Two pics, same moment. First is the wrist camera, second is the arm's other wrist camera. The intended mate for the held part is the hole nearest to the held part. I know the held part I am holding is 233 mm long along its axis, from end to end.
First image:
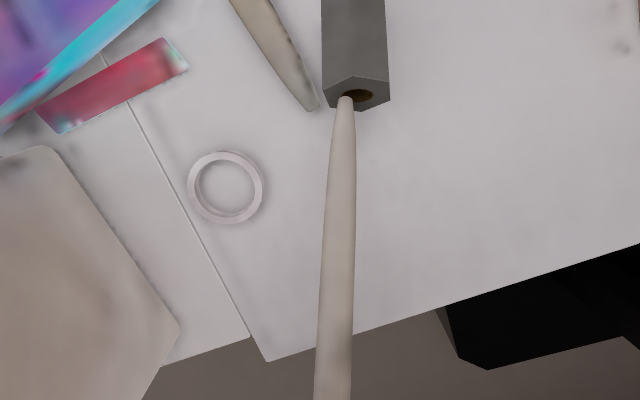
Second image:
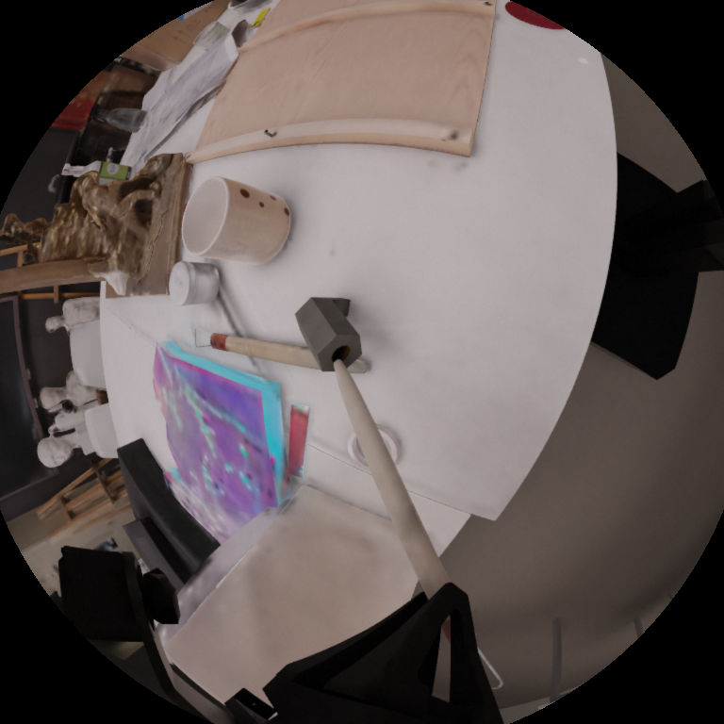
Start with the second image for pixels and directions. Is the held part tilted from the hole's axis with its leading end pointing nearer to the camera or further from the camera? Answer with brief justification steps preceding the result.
Leading end at (337, 361)
50 mm back along its center line: (360, 416)
If it were straight, that would be at (369, 413)
The difference has a component of 1.7 px nearer to the camera
At about 0.75 px/mm, that's 1.7 / 0.75 = 2.3 mm
Its back end leans asin(2.3 / 50) = 3° that way, so its leading end points further from the camera
So: Further

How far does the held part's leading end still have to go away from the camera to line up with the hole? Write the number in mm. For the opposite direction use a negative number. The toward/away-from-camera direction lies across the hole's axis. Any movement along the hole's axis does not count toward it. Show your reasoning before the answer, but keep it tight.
The second image: leading end at (337, 361), hole at (340, 354)
The first image: leading end at (345, 98), hole at (357, 95)
Let g be the gap along the axis, d the offset away from the second image's camera, and s the offset to the right in the second image
s ≈ -5.2 mm
In the second image it looks 3.2 mm out along the axis: 0.75 g + 0.67 d + 0.01 s = 3.2
In the first image it looks -6.2 mm across the axis (right is positive): -0.66 d + 0.75 s = -6.2
Solving: g = 1.2 mm, d = 3.5 mm
So: -3.5

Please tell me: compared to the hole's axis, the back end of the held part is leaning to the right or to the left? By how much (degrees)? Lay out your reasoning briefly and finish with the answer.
Leading end at (337, 361)
50 mm back along its center line: (360, 416)
If it were straight, that would be at (369, 413)
The difference has a component of 9.2 px to the left
At about 1.59 px/mm, that's 9.2 / 1.59 = 5.8 mm
Its back end leans asin(5.8 / 50) = 7° that way, so its leading end points to the right
So: Left, 7°

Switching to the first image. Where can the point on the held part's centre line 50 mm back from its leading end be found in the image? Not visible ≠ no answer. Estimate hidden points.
(341, 186)

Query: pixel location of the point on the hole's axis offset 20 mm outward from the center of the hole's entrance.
(358, 131)

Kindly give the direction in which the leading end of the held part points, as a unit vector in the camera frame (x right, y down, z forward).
[0.06, -0.95, 0.32]

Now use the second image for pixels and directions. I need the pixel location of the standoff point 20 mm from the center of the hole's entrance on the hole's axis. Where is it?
(352, 372)

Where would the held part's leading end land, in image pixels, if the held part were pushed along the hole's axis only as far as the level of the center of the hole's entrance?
(336, 360)

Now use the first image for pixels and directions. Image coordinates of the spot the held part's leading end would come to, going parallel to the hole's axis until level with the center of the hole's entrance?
(345, 95)
